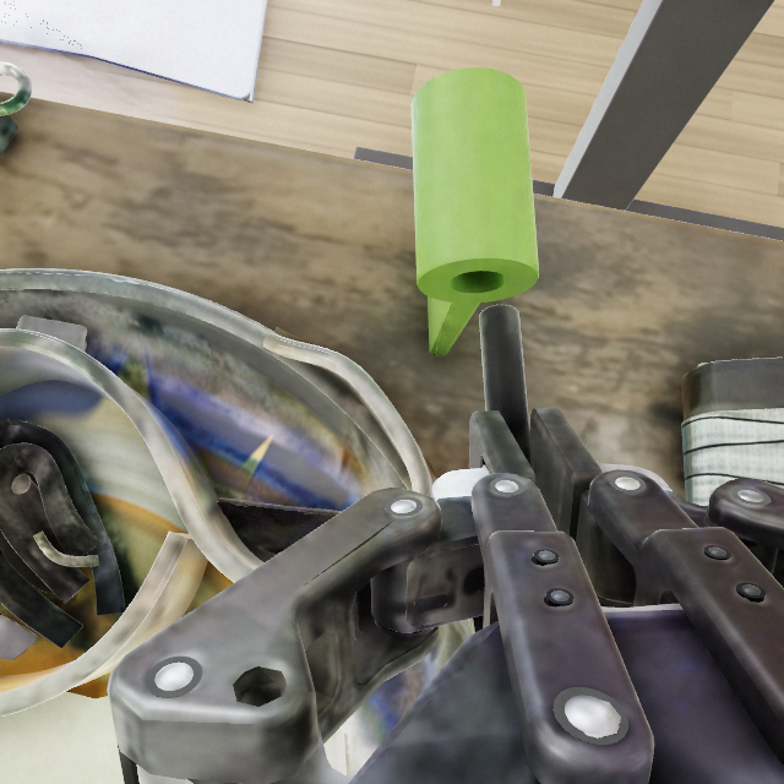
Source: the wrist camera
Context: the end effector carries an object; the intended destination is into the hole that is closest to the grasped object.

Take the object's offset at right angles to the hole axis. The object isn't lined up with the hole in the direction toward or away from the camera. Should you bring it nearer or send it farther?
Farther
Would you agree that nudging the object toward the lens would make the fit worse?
Yes
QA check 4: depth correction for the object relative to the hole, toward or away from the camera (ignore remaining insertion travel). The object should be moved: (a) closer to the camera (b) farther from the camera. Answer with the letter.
b
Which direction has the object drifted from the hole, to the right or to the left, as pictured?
It has drifted to the right.
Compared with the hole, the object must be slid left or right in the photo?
Left
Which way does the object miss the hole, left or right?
right
